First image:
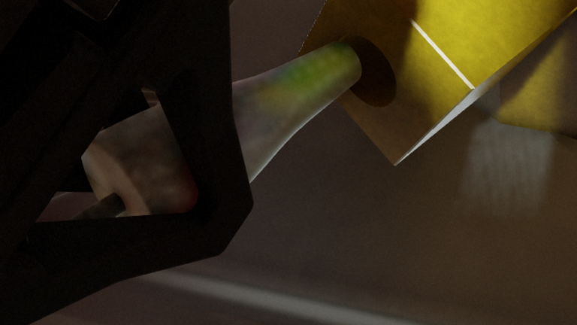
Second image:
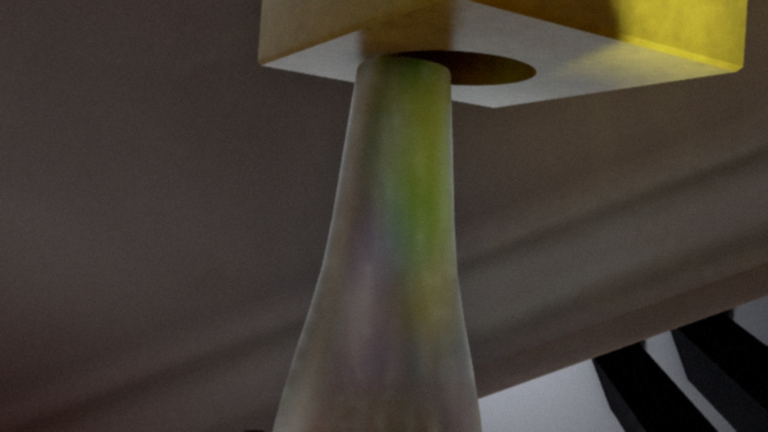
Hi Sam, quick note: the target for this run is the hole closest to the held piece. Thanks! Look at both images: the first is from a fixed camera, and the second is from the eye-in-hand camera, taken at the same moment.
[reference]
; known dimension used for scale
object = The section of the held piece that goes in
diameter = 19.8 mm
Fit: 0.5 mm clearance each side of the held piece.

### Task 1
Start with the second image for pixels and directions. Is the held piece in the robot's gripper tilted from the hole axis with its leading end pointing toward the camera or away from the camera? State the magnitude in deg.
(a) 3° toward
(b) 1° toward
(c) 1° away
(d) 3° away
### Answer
d

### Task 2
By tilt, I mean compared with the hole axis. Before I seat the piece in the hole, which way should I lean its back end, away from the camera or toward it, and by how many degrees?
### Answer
Away from the camera, by 3 degrees.

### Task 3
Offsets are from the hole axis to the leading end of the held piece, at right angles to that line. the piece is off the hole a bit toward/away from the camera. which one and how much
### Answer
toward, 0.7 mm

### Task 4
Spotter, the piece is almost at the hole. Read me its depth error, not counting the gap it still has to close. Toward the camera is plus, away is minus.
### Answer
+0.7 mm

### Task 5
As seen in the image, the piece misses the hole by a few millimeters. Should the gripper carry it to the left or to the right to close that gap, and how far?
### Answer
To the right, 6.3 mm

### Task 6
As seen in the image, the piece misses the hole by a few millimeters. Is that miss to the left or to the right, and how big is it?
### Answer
To the left, 6.3 mm
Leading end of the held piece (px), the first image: [345, 61]
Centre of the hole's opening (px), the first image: [364, 71]
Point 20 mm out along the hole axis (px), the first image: [308, 111]
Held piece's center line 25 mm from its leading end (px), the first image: [273, 106]
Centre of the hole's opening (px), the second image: [453, 69]
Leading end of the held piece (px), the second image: [404, 68]
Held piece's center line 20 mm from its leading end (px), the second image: [393, 225]
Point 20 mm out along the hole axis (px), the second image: [442, 226]
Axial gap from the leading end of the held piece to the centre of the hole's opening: 0.5 mm
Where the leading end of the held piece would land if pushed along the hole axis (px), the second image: [404, 65]
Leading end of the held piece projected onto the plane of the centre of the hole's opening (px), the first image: [346, 60]
